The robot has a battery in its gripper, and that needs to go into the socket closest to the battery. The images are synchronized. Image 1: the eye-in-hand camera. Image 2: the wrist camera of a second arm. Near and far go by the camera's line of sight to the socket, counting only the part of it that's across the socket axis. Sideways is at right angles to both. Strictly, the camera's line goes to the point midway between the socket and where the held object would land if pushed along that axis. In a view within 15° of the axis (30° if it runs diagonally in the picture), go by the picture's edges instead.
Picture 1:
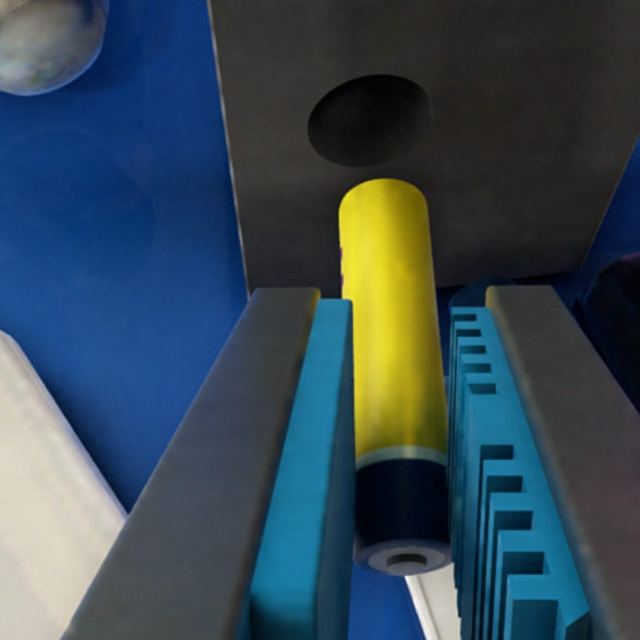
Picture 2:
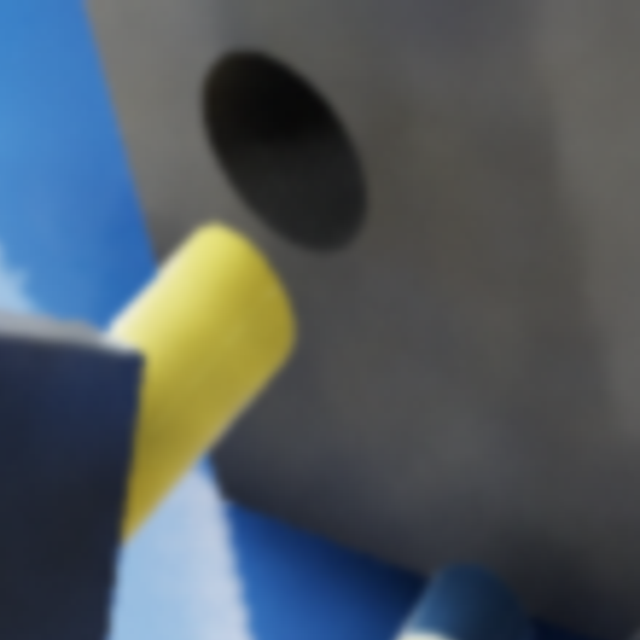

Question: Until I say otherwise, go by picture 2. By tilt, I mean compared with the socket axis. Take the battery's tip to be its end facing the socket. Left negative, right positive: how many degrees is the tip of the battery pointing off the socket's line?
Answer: 7°

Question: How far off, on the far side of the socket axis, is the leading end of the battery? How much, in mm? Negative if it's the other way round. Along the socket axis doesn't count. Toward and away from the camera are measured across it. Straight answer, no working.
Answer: 3
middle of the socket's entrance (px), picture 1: (370, 123)
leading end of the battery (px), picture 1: (382, 207)
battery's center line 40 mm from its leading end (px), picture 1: (404, 527)
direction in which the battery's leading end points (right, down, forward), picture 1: [-0.03, -0.89, 0.46]
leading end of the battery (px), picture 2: (245, 292)
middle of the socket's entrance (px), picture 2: (284, 155)
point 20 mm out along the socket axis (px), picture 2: (163, 349)
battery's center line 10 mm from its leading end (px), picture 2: (171, 377)
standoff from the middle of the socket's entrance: 9 mm
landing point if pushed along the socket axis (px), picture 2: (297, 208)
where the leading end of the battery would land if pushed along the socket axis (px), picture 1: (370, 148)
